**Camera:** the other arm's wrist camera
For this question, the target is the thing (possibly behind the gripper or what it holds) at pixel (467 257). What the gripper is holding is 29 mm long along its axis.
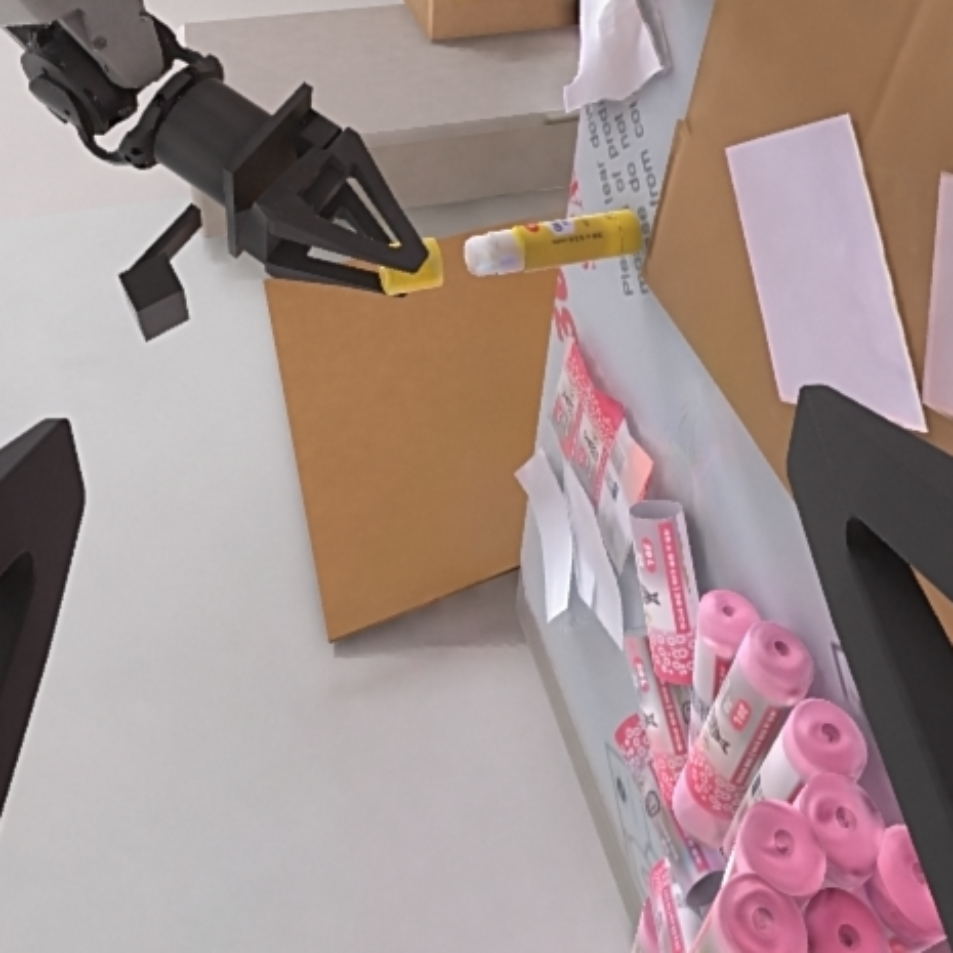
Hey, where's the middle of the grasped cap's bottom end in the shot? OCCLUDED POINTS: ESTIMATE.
[436, 261]

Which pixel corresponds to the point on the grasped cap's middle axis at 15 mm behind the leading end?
[408, 266]

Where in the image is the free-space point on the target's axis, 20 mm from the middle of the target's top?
[431, 263]

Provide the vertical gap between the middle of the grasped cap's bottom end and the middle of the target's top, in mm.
16.8

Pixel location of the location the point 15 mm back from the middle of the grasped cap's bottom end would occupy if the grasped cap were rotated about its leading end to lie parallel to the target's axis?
[408, 266]

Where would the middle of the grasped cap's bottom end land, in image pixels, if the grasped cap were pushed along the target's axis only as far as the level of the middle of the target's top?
[466, 256]
